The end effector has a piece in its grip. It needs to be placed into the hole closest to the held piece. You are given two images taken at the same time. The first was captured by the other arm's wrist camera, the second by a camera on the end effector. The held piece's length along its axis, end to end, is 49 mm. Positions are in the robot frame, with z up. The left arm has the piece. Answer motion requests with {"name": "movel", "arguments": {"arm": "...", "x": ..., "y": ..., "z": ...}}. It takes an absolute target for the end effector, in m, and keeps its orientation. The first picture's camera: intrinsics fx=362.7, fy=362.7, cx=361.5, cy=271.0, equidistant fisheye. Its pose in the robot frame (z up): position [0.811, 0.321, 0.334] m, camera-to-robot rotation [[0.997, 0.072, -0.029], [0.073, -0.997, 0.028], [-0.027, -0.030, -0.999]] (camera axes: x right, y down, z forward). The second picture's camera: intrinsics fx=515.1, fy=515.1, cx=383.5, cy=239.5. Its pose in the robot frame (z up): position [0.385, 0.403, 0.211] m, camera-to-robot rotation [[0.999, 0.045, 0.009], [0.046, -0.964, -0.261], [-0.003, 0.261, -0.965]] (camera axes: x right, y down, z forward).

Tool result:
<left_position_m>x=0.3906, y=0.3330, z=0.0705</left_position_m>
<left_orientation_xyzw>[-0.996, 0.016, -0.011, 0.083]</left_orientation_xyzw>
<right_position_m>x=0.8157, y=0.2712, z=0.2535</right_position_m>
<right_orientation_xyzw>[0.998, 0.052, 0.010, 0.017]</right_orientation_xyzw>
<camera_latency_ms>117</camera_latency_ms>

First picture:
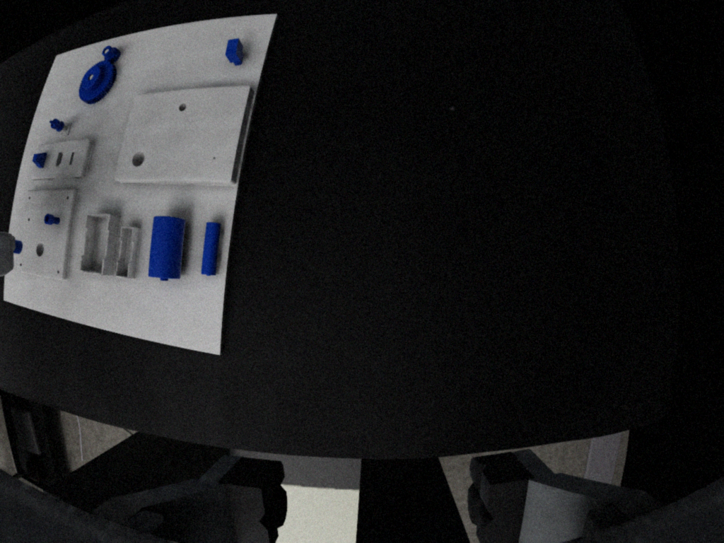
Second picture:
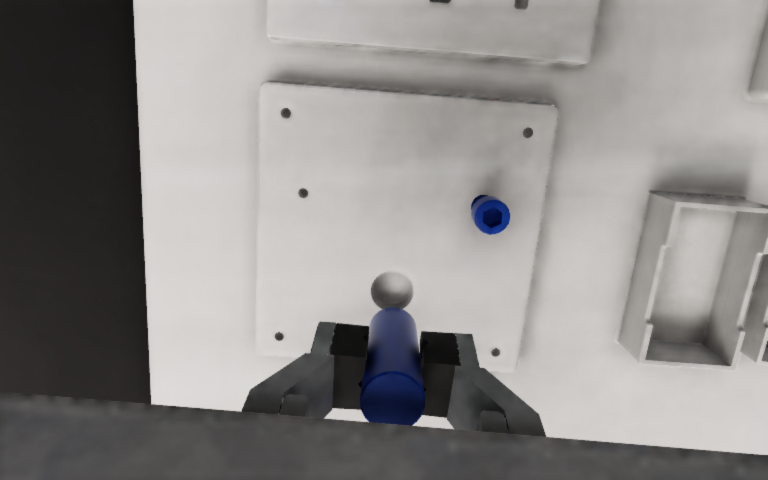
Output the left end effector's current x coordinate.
0.3906 m

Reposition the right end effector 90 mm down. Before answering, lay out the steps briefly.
Now at x=0.8157, y=0.2712, z=0.2535
Move by x=0.0000, y=0.0000, z=-0.0900
x: 0.8157 + 0.0000 = 0.8157
y: 0.2712 + 0.0000 = 0.2712
z: 0.2535 - 0.0900 = 0.1635
Answer: {"name": "movel", "arguments": {"arm": "right", "x": 0.8157, "y": 0.2712, "z": 0.1635}}
